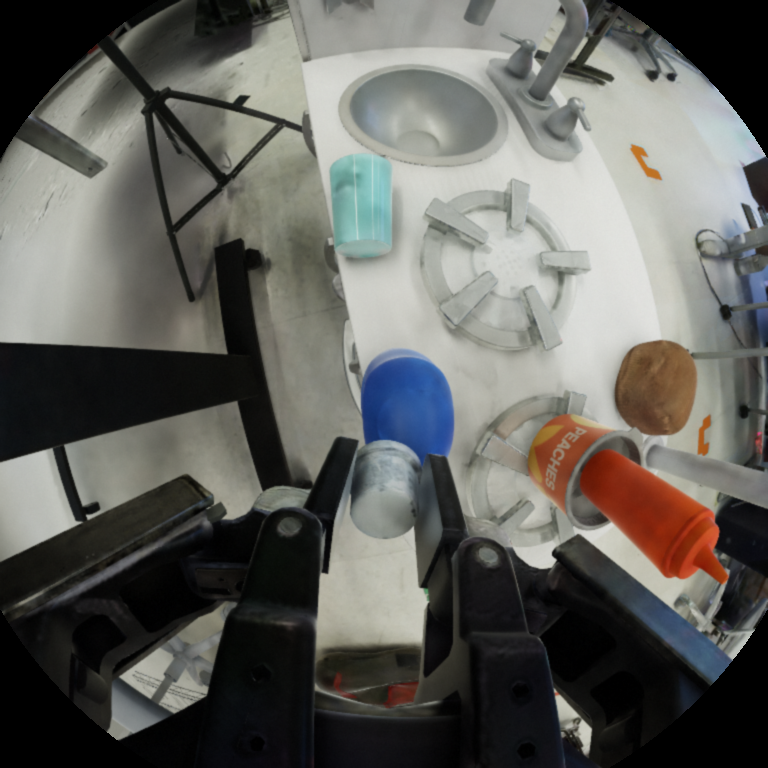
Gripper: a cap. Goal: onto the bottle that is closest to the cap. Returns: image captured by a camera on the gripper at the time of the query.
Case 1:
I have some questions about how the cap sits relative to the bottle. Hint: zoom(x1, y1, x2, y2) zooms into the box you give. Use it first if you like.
zoom(310, 370, 470, 530)
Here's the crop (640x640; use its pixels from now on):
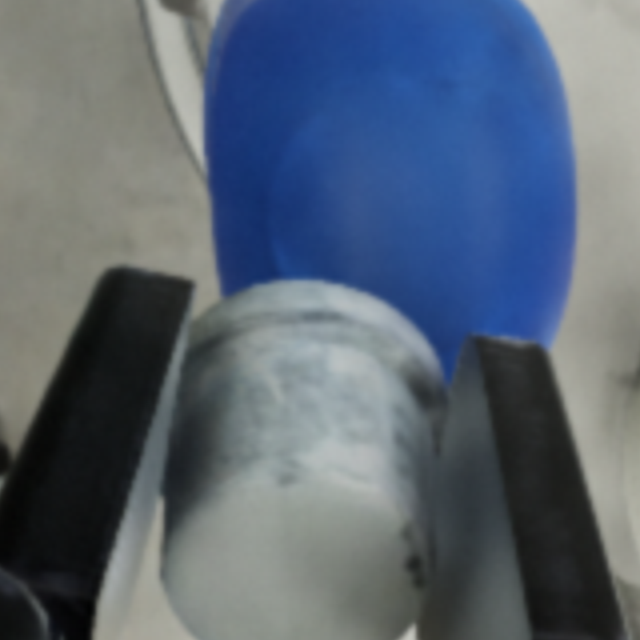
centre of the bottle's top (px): (413, 273)
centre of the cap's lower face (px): (301, 410)
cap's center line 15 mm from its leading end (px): (298, 507)
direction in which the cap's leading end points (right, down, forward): [0.02, -0.23, 0.97]

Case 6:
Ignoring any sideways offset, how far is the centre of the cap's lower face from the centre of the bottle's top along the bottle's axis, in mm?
Unclear when looking along the axis: probably 1 to 13 mm. A look from the side would settle it.
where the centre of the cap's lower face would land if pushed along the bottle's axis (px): (300, 376)

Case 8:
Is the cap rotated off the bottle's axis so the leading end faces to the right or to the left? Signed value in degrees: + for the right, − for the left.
4

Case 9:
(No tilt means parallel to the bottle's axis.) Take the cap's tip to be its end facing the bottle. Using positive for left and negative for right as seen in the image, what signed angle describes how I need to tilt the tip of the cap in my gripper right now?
4°

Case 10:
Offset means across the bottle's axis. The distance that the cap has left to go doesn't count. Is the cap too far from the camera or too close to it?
Too far from the camera, by 7.4 mm.

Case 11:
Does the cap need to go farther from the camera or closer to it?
Closer to the camera, by 7.4 mm.

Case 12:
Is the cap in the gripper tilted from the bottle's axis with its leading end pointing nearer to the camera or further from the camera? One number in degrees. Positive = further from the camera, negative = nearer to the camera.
-10
